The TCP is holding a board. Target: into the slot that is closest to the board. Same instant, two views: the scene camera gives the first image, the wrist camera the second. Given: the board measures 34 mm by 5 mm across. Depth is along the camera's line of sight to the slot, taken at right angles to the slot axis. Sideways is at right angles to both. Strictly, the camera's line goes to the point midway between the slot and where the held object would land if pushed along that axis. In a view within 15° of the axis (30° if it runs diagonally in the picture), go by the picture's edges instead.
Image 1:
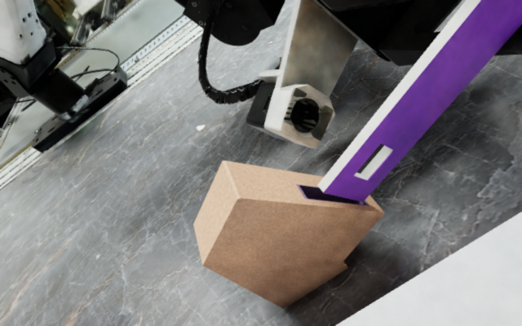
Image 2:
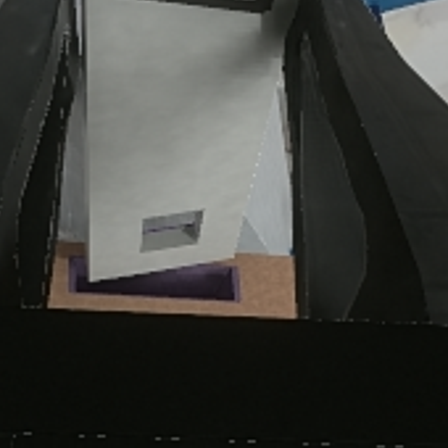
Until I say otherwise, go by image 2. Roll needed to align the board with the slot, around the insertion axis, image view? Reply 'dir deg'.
cw 9
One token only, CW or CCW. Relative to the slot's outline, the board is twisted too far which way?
CCW
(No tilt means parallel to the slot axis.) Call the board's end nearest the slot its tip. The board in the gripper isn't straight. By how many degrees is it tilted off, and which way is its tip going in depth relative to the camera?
7°, tip away from the camera
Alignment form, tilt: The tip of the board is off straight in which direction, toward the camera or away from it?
The tip is off straight by 7° away from the camera.
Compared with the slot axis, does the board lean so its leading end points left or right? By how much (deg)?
8° right
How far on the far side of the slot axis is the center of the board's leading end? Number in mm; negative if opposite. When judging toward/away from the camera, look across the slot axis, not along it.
2.9
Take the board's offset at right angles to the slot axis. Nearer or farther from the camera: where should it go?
nearer
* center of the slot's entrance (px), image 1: (334, 195)
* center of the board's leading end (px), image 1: (341, 194)
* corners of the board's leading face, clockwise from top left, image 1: (316, 185), (356, 195), (363, 202), (323, 193)
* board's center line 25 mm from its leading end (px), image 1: (378, 150)
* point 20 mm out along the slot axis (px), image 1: (359, 162)
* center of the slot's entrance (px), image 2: (155, 279)
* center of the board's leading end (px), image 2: (160, 260)
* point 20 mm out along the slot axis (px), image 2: (175, 238)
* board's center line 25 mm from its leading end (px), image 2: (166, 211)
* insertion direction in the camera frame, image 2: [-0.25, 0.65, 0.72]
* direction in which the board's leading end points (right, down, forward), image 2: [-0.08, 0.62, 0.78]
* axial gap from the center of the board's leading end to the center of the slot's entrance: 3.5 mm
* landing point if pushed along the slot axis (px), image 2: (156, 267)
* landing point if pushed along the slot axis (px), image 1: (337, 200)
